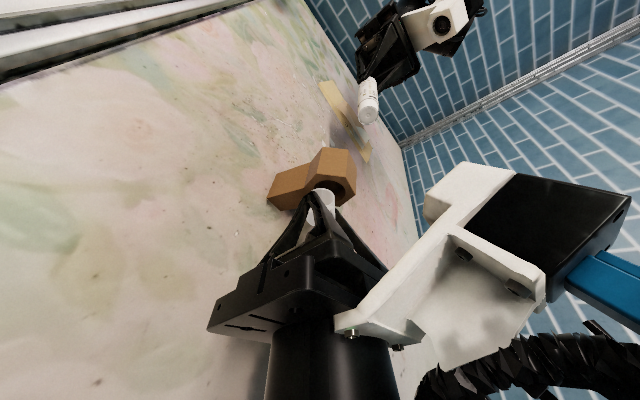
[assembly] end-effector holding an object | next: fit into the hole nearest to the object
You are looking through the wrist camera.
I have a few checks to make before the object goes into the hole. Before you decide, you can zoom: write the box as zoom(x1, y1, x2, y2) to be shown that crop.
zoom(270, 150, 370, 250)
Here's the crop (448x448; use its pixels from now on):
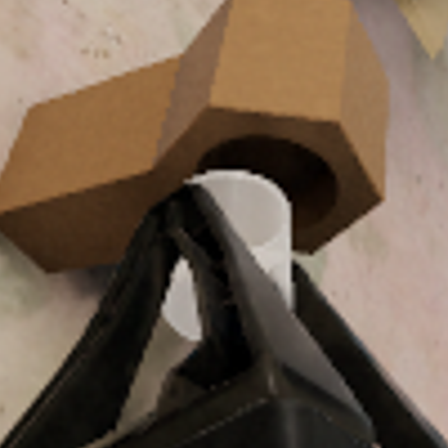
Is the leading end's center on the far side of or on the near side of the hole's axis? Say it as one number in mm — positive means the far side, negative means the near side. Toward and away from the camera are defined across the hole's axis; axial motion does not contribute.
2
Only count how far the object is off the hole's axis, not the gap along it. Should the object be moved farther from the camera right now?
No
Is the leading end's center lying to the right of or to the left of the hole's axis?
left
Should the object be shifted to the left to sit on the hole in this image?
No
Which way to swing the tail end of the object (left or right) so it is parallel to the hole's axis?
left
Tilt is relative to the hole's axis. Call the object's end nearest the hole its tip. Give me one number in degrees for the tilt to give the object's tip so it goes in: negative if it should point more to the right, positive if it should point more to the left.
-6.5°
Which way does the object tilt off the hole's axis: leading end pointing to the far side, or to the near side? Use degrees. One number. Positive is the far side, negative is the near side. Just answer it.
6.1
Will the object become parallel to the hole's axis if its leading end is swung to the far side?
no
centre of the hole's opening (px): (265, 187)
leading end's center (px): (229, 215)
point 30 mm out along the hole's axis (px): (247, 303)
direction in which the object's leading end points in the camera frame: [0.02, -0.72, 0.70]
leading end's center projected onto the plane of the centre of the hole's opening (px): (233, 188)
